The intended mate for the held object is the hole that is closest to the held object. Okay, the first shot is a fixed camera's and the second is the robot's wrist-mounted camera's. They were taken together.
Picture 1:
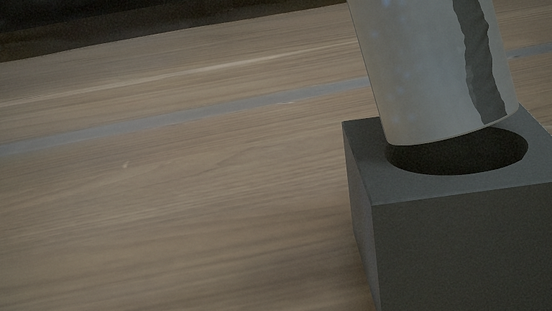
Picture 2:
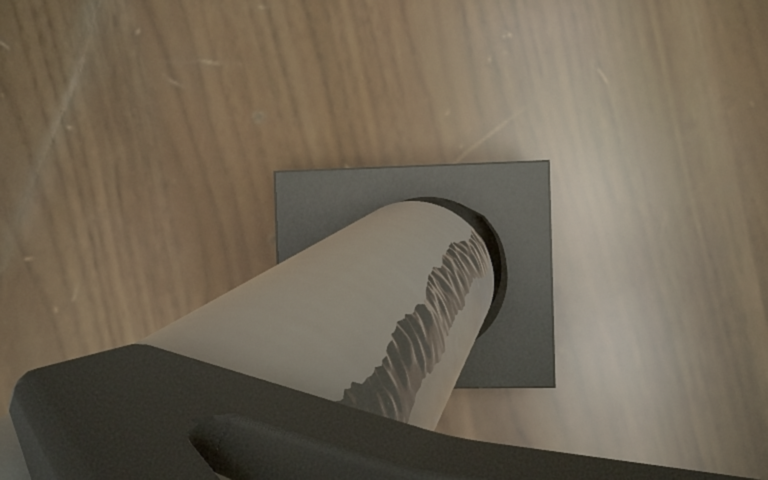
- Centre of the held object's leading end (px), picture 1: (451, 125)
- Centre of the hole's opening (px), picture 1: (455, 148)
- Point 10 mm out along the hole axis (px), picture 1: (453, 120)
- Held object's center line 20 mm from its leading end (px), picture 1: (436, 68)
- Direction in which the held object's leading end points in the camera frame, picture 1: [0.29, 0.94, 0.17]
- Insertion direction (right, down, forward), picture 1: [0.12, 0.93, 0.34]
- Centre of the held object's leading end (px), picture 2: (414, 279)
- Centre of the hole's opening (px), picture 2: (426, 276)
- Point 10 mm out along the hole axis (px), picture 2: (424, 279)
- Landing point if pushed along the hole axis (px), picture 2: (415, 277)
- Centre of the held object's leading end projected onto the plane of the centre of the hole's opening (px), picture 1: (452, 145)
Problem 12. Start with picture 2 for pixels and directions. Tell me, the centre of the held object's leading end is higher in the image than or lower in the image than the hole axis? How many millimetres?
0 mm
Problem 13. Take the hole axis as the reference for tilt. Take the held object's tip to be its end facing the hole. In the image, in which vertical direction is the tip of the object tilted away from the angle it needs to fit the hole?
Up
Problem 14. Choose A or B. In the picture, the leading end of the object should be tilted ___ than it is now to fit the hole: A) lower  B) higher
A
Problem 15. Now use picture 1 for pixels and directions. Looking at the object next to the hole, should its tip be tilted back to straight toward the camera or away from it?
Its tip should be tilted back away from the camera.
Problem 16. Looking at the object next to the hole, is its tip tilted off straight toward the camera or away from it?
Its tip is tilted off toward the camera.
